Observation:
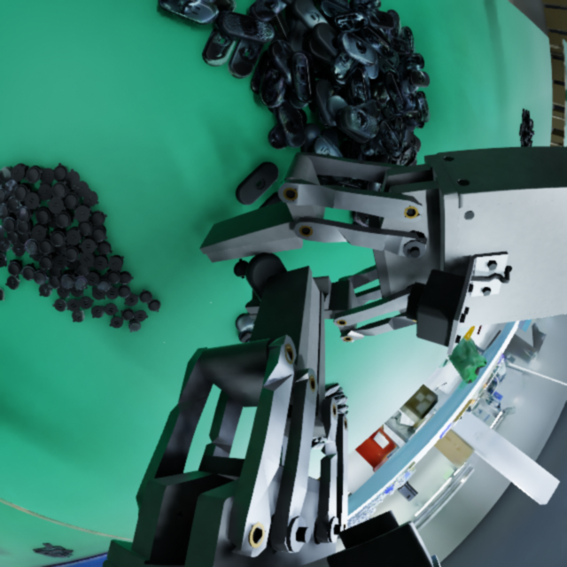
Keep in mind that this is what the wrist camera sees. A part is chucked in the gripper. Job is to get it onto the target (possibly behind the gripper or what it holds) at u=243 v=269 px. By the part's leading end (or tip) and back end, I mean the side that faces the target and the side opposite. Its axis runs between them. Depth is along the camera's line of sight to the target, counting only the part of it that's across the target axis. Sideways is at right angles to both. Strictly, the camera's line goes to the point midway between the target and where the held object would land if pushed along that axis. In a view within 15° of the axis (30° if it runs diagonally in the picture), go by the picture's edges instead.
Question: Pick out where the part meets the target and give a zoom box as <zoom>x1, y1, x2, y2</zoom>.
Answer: <zoom>180, 220, 300, 340</zoom>
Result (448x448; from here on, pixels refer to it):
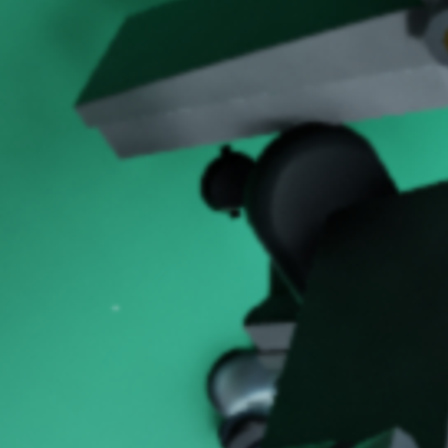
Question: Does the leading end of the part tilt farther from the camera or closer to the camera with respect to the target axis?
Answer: farther
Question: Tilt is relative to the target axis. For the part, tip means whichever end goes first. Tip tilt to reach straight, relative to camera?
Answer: 5.0° toward the camera.
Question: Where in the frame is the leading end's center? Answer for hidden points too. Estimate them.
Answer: (348, 250)
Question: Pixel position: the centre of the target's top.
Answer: (235, 186)
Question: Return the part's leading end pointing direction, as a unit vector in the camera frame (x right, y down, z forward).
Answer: [-0.49, -0.38, 0.78]
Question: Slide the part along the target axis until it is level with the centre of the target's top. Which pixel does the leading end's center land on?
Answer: (245, 163)
